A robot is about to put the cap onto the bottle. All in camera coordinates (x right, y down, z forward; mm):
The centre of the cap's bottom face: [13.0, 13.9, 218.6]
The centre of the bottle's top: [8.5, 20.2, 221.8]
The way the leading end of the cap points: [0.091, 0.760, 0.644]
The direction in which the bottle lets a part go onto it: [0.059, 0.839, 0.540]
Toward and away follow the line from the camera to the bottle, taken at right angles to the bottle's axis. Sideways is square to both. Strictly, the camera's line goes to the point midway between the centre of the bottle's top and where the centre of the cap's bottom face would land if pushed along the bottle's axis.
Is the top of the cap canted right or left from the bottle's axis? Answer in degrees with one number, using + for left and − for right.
+2
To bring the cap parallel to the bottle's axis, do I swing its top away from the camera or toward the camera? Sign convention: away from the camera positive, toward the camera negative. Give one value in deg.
+8
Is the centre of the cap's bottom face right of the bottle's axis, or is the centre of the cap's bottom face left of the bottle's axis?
Right
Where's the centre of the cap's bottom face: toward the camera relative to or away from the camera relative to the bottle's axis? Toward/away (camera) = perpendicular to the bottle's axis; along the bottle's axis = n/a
Away
